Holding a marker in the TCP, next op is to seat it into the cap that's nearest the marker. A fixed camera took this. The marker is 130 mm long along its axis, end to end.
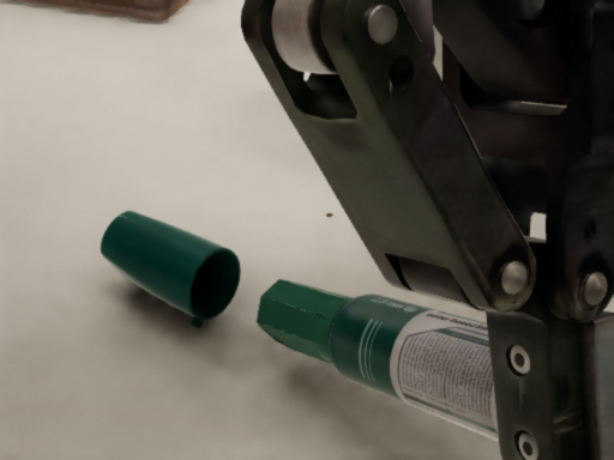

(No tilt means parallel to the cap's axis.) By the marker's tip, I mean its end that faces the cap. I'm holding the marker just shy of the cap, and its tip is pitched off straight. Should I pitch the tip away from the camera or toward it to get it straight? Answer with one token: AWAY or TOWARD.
TOWARD
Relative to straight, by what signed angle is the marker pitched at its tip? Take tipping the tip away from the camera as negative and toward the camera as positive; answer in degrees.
-18°
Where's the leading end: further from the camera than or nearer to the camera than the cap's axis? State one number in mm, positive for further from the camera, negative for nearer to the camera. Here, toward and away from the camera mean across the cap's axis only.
+2.1
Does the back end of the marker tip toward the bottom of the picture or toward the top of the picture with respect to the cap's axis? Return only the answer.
Up
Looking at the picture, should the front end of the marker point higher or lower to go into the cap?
higher
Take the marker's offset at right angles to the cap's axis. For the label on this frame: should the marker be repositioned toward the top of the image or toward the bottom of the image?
Bottom
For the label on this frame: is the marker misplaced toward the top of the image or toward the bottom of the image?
Top
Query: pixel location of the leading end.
(283, 311)
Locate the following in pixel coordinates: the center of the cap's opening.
(214, 284)
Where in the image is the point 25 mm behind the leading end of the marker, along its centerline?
(350, 333)
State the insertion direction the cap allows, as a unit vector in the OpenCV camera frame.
[-0.75, -0.32, 0.58]
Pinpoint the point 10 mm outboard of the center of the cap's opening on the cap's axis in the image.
(244, 299)
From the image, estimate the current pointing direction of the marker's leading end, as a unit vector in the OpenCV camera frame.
[-0.59, -0.15, 0.79]
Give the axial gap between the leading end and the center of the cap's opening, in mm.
20.1
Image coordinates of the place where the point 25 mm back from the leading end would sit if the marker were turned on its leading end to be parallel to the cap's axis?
(366, 350)
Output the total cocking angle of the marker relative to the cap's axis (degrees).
18
